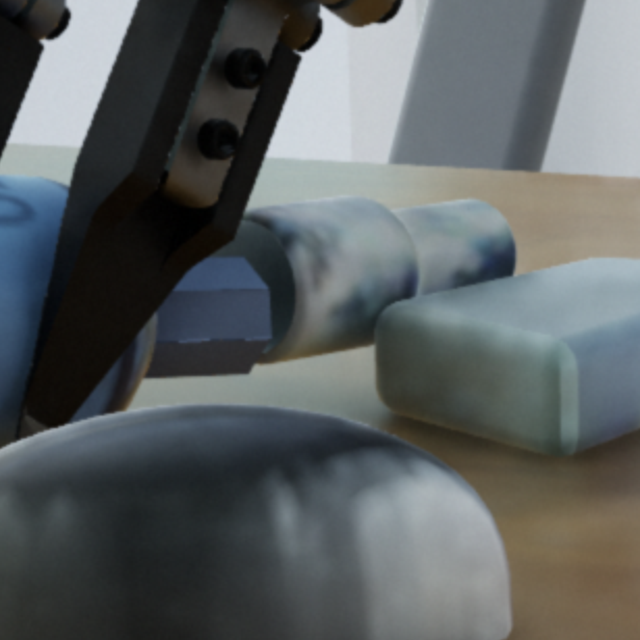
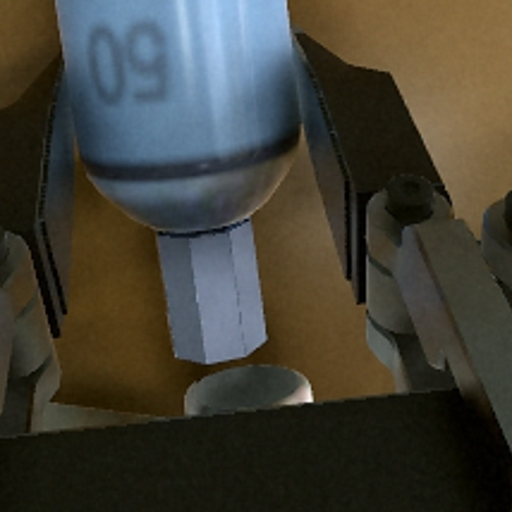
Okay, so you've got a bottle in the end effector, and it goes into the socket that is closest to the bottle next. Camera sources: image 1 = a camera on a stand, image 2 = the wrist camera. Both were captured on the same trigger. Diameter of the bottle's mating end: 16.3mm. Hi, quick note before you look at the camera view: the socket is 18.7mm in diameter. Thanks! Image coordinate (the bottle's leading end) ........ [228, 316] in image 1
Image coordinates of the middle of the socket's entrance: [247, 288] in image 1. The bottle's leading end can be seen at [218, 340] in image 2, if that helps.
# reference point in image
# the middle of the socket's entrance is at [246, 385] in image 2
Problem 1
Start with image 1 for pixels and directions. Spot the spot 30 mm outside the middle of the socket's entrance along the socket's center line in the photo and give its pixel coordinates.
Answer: [90, 313]
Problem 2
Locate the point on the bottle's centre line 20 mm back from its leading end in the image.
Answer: [123, 319]
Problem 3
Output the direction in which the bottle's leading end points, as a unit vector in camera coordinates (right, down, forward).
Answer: [0.67, 0.01, 0.74]
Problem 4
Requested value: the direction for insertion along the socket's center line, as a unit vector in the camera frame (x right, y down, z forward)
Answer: [0.68, -0.09, 0.73]
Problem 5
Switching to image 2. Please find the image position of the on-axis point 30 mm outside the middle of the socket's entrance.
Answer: [224, 217]
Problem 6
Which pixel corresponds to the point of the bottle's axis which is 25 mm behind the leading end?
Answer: [199, 206]
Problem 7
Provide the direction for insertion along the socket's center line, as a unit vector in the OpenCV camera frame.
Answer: [0.13, 0.99, 0.03]
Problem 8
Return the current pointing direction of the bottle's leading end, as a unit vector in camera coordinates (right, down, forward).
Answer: [0.14, 0.98, 0.13]
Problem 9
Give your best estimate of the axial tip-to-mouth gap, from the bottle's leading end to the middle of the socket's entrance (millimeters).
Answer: 7.6 mm
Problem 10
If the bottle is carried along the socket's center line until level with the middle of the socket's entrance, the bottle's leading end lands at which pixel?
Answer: [223, 382]
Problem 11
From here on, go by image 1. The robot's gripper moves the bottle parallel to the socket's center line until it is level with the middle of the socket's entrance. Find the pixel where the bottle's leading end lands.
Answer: [267, 310]
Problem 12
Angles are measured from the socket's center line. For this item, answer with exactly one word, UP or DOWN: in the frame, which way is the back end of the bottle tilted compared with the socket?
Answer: UP
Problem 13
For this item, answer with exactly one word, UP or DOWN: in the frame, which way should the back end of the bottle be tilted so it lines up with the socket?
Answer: DOWN
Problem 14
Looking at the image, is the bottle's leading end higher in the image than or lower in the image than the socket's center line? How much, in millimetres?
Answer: Lower, 3.5 mm
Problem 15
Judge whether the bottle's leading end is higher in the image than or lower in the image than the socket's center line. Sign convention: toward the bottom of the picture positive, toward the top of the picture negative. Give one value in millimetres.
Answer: 3.5
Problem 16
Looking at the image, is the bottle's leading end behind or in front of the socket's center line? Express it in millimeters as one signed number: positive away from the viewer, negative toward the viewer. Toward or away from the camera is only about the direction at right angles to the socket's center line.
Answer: -3.3
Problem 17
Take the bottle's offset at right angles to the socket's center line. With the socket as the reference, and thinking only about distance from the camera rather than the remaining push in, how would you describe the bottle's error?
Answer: Closer to the camera than the target
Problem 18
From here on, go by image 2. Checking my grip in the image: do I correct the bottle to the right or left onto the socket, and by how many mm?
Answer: Right, 3.9 mm
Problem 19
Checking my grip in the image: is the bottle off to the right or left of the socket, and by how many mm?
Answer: Left, 3.9 mm
